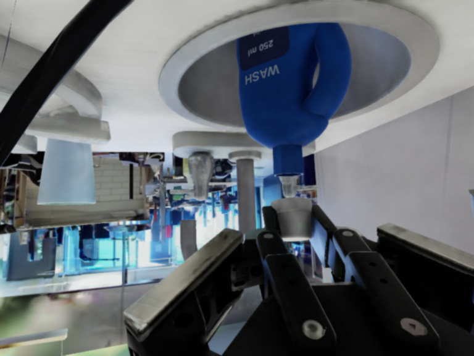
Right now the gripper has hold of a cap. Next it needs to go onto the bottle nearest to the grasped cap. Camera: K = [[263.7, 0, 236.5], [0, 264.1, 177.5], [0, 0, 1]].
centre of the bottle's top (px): (288, 175)
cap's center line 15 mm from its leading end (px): (292, 226)
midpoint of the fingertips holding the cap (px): (289, 218)
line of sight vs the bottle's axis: 83.2°
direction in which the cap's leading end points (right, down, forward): [-0.01, -0.94, 0.33]
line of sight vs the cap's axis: 76.1°
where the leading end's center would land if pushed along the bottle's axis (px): (289, 174)
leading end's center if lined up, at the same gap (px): (290, 202)
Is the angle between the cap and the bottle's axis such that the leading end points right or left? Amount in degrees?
1.0° left
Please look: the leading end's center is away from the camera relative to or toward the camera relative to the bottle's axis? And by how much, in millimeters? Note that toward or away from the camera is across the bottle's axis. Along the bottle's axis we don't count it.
Unclear from this view: probably between 13.0 mm toward and 10.0 mm away. I'd look again from closer, or from another side.
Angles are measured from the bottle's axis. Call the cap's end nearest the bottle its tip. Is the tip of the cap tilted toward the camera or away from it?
away
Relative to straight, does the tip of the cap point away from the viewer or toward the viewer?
away
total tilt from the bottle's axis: 13.0°
